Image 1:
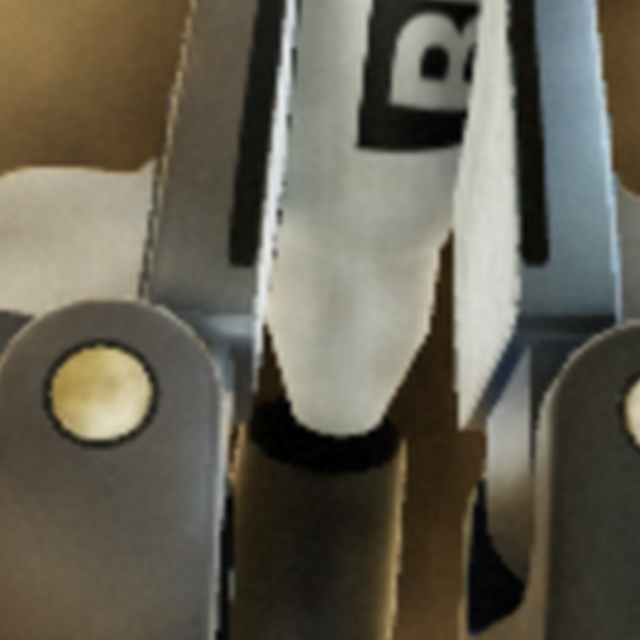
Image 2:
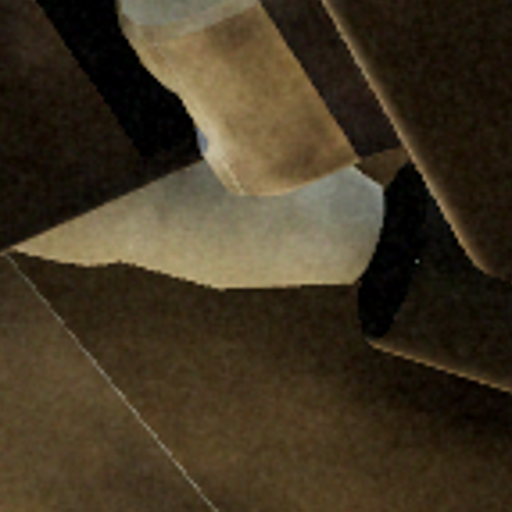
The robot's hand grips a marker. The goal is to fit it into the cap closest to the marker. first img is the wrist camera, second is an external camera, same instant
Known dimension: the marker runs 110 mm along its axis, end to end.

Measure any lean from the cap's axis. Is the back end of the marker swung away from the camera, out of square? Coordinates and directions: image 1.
No
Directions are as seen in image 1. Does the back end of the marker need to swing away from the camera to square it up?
Yes
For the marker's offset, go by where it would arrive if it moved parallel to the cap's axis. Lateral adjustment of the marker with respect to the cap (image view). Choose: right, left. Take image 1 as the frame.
Left
